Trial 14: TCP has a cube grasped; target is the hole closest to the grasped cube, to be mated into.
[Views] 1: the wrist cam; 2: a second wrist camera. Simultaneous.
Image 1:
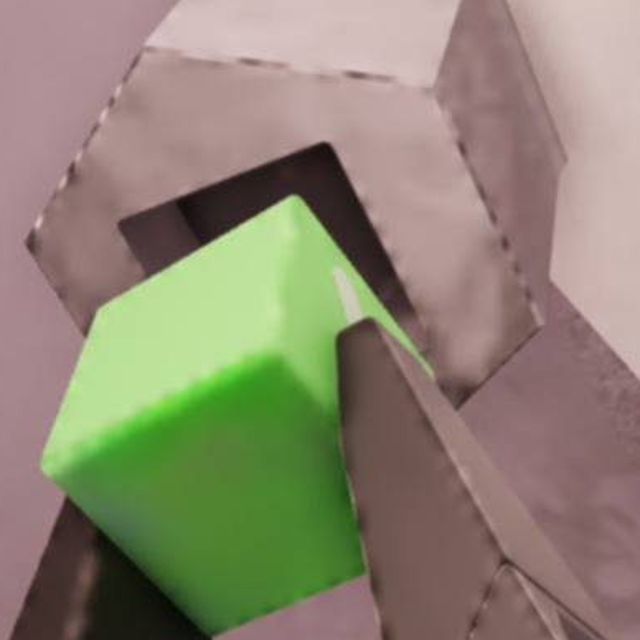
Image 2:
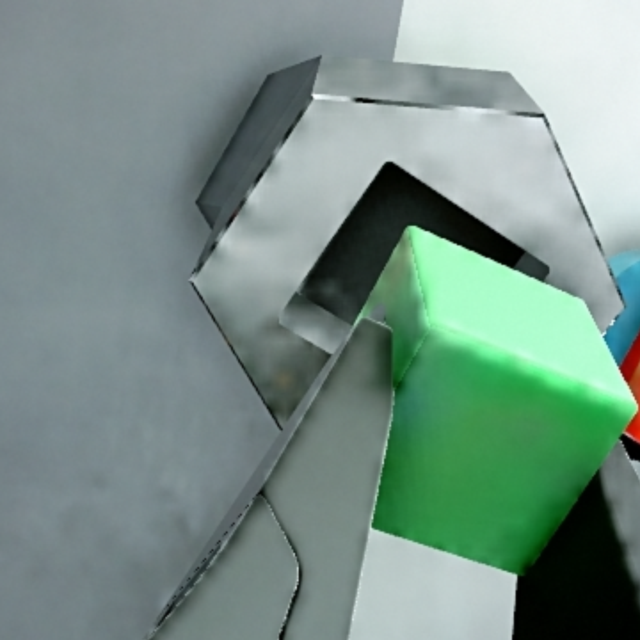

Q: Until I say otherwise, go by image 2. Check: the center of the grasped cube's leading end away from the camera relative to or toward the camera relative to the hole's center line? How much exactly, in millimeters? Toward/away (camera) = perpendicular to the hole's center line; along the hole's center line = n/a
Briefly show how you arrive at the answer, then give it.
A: Image 2: leading end at (451, 344), hole at (415, 294)
Image 1: leading end at (266, 340), hole at (273, 284)
Let g be the gap along the axis, d the offset away from image 2's camera, and s the offset to the right in image 2
s ≈ 4.0 mm
In image 2 it looks 7.3 mm out along the axis: 0.35 g + 0.94 d - 0.03 s = 7.3
In image 1 it looks 5.9 mm out along the axis: 0.56 g - 0.01 d - 0.83 s = 5.9
Solving: g = 16.5 mm, d = 1.8 mm
Answer: 1.8 mm away

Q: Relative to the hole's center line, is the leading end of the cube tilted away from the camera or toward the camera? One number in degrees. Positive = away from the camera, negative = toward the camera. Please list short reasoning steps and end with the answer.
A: If it were straight, the cube would be seen about 23° from end-on
It's seen about 30° from end-on
Its tail end leans 30 - 23 = 7° away from the camera, so its leading end points toward the camera
Answer: -7

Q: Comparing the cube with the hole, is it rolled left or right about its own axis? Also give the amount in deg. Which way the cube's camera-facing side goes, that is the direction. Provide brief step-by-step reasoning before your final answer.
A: Across its leading end, its midline runs from (361, 307) to (536, 378)
Matched to the hole, that would run from (368, 296) to (529, 388)
So it's rolled about 8° left
Answer: 8° left

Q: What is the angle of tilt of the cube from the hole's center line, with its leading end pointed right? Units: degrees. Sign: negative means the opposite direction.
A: -2
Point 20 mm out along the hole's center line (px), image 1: (233, 378)
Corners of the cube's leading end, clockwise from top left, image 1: (95, 307), (297, 188), (437, 374), (239, 469)
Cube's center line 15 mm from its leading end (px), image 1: (250, 425)
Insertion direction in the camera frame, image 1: [0.24, -0.57, 0.79]
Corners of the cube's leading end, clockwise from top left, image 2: (407, 221), (586, 299), (490, 452), (317, 388)
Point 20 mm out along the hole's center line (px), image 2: (421, 347)
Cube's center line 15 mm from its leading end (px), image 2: (467, 404)
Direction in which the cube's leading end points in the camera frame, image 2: [-0.17, -0.46, 0.87]
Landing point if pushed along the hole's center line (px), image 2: (443, 301)
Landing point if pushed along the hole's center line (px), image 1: (297, 264)

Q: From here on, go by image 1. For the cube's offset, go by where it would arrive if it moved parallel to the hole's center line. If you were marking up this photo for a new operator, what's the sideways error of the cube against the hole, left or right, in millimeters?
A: Right, 1.7 mm
